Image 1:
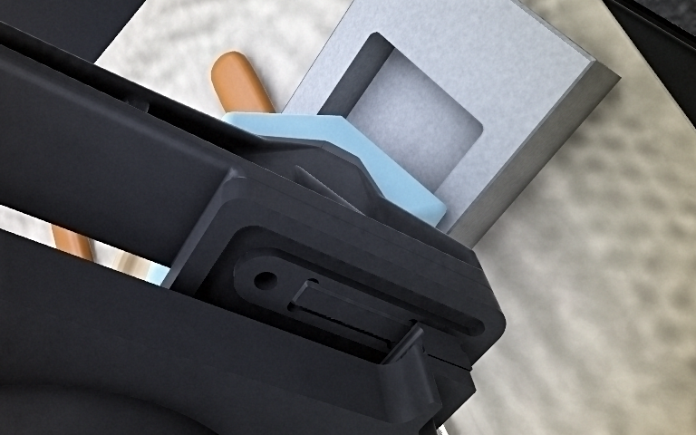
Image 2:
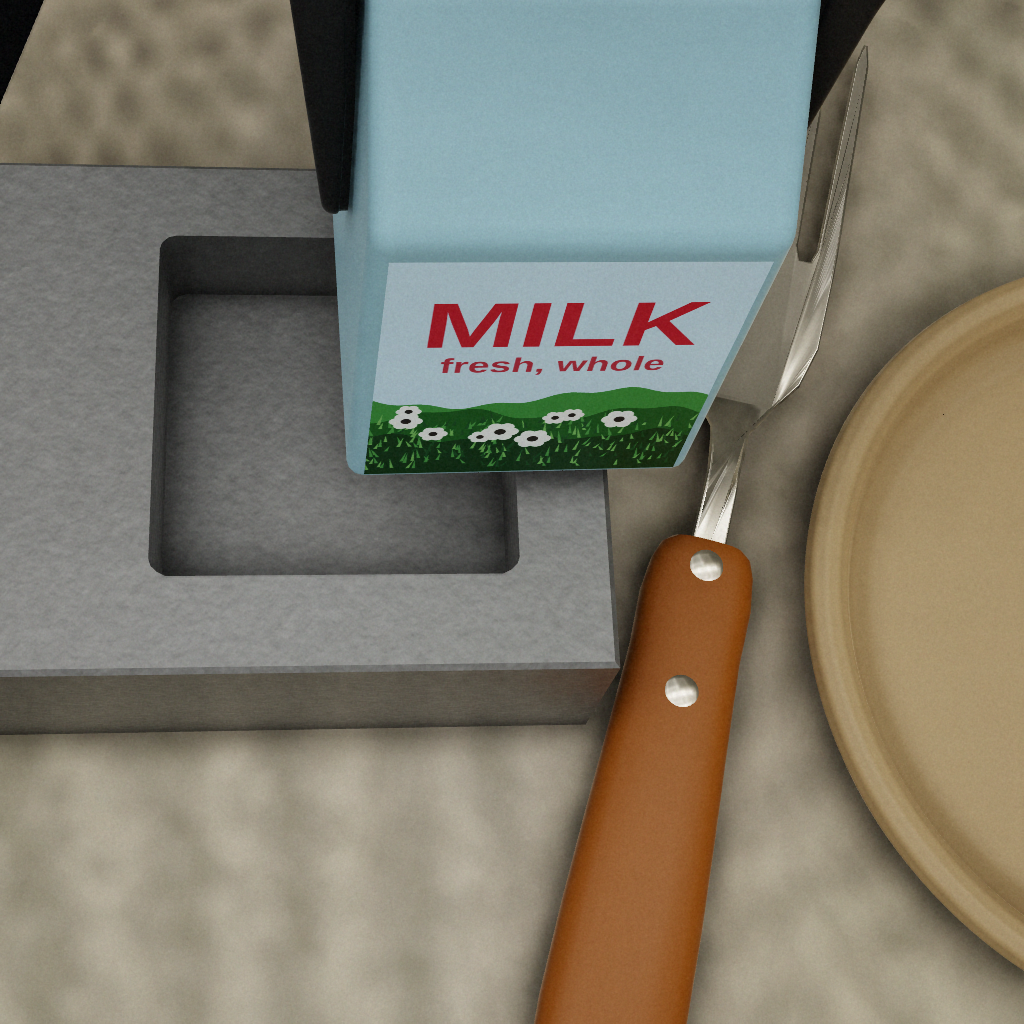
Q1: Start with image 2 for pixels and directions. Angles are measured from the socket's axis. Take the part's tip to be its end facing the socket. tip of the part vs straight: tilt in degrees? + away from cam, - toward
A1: -5°

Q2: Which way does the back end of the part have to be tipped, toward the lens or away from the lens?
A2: Toward the lens

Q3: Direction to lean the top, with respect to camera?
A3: Toward the camera.

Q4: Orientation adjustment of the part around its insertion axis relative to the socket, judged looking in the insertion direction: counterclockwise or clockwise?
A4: clockwise

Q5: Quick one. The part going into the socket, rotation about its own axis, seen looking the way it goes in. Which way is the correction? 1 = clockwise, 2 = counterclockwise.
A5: 1

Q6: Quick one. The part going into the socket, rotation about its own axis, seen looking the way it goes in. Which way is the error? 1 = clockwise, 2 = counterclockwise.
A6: 2

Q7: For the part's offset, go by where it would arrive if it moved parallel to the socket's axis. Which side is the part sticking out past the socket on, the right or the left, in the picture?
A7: right

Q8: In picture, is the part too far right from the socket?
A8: Yes

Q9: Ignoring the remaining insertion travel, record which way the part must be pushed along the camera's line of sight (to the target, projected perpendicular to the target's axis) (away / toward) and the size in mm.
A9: Toward, 13.4 mm

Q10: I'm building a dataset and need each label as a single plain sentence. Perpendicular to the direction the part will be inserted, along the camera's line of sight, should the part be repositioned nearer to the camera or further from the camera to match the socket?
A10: It should be repositioned nearer to the camera.

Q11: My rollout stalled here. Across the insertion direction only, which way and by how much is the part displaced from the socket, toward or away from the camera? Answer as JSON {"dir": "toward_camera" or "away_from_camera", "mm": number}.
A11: {"dir": "away_from_camera", "mm": 13.4}
